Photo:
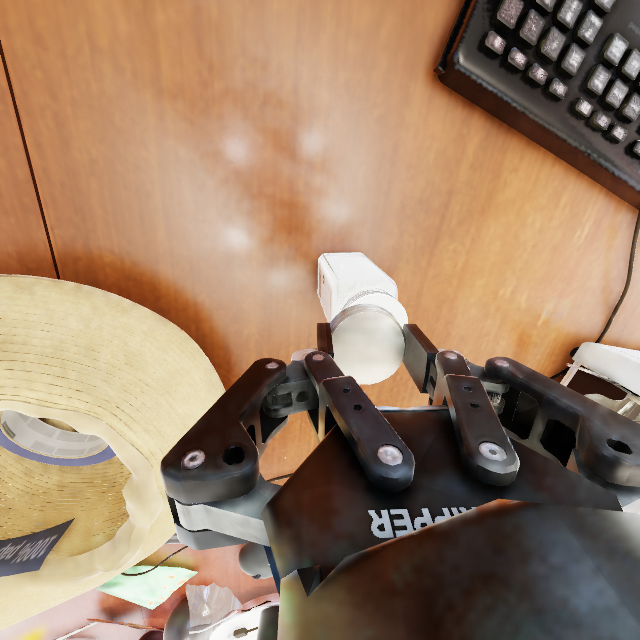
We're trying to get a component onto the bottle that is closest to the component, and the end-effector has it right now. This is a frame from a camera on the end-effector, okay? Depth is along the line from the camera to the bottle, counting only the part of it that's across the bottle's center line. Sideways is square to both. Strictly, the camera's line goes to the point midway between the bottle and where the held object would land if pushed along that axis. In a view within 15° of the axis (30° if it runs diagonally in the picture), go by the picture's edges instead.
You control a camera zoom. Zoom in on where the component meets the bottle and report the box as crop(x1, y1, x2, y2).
crop(290, 270, 460, 440)
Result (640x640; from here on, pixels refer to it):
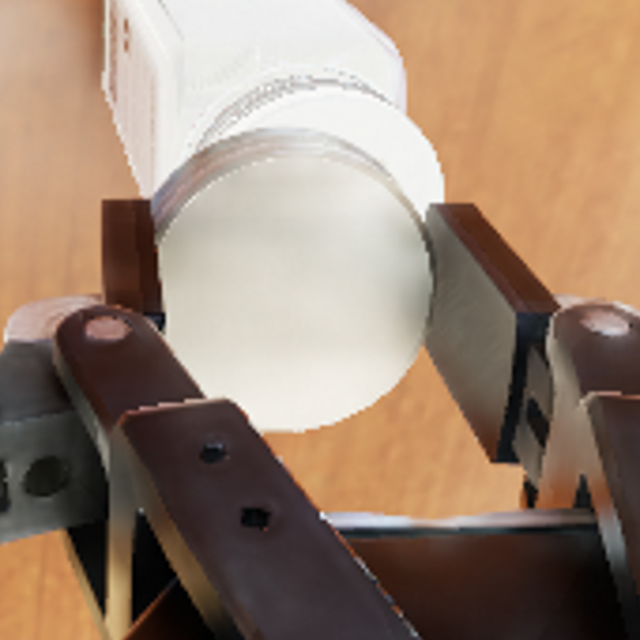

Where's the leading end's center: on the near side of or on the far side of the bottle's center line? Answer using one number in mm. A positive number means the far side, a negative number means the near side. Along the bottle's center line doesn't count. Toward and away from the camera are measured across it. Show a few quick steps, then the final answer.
Leading end at [275, 269], bottle at [322, 218]
Gap along the axis ≈ 5.5 mm
Pushed straight on, it lands at [266, 252]
Its miss has a component of 1.7 px to the far side
Scale that way ≈ 5.48 px/mm
Offset = 1.7 / 5.48 = 0.3 mm
Answer: 0.3

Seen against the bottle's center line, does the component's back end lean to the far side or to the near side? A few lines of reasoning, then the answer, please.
If it were straight, the component would be seen about 33° from end-on
It's seen about 21° from end-on
Its back end leans 33 - 21 = 12° to the near side, so its leading end points to the far side
Answer: Near side

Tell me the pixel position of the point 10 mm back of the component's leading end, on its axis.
[288, 291]

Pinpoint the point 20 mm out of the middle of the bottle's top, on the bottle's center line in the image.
[364, 282]

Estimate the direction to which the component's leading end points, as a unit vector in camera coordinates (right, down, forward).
[-0.04, -0.25, 0.97]
